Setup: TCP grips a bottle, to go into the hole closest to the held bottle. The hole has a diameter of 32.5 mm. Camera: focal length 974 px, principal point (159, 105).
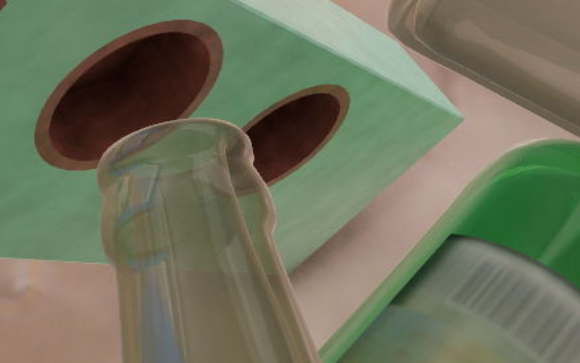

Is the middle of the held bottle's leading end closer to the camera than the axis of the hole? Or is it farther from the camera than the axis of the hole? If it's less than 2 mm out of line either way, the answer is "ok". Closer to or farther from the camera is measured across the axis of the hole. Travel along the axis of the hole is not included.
ok
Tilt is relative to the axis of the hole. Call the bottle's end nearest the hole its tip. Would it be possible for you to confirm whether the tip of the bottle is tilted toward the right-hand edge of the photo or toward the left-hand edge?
It is tilted toward the right-hand edge.
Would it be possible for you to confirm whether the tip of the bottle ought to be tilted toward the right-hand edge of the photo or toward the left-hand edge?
It ought to be tilted toward the left-hand edge.
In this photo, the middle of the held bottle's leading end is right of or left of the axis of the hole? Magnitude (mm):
Right, 0.8 mm
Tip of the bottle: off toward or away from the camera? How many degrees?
Toward, 2.4°
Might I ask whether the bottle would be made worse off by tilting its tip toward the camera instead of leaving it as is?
Yes
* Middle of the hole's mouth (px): (132, 99)
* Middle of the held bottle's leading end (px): (171, 149)
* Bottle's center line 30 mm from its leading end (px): (208, 320)
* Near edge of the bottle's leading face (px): (151, 121)
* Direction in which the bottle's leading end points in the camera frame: [-0.19, -0.88, 0.43]
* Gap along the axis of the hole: 12.3 mm
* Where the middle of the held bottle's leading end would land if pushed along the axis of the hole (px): (136, 98)
